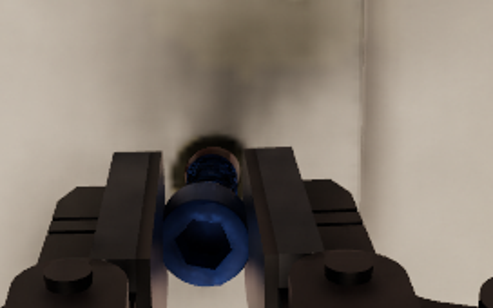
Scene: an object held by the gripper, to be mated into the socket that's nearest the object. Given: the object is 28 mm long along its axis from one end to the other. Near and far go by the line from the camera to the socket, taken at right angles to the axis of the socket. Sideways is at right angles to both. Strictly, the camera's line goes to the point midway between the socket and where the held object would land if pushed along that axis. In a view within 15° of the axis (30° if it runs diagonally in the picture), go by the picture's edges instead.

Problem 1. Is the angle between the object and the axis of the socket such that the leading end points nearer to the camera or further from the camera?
further
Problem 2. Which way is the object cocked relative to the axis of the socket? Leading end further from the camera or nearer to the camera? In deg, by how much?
further, 6°
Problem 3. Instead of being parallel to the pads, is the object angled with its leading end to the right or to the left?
right
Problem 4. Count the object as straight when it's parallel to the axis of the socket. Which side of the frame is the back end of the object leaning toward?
Left
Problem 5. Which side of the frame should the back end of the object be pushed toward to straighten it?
Right
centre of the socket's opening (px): (213, 174)
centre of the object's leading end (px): (212, 176)
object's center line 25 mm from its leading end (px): (205, 235)
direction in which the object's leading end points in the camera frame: [0.06, -0.27, 0.96]
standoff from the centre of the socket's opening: 1 mm
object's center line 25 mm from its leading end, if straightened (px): (239, 242)
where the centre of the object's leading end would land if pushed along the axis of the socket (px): (211, 174)
